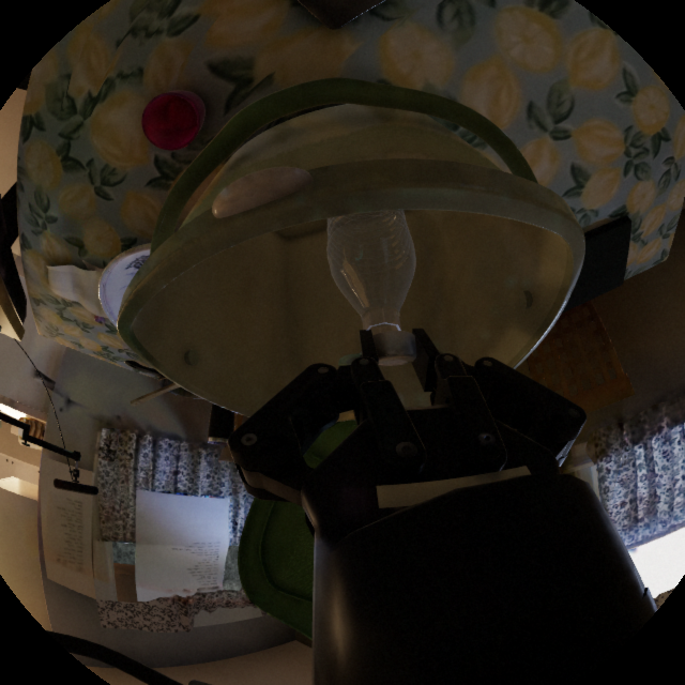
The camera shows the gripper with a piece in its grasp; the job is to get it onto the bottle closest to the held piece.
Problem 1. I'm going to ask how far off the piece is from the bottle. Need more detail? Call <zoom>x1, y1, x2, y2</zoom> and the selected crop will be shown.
<zoom>350, 290, 460, 400</zoom>
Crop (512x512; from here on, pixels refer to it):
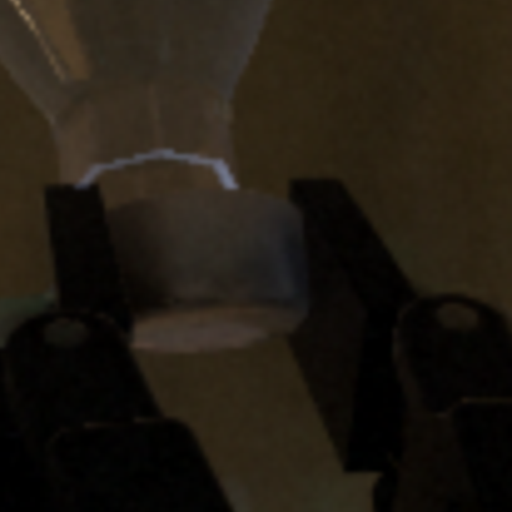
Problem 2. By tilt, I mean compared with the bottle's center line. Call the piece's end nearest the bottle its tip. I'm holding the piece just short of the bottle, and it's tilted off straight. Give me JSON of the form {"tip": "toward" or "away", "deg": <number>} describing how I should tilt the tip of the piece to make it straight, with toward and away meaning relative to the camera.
{"tip": "away", "deg": 10}
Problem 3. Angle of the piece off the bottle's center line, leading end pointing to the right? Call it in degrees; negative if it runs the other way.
3
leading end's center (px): (195, 222)
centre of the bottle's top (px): (151, 197)
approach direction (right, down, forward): [-0.04, -0.88, 0.47]
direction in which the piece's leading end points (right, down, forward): [-0.02, -0.95, 0.30]
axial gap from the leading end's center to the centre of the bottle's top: 3.6 mm
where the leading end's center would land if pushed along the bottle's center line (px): (192, 198)
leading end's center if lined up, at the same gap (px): (154, 222)
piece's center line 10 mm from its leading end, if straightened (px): (204, 293)
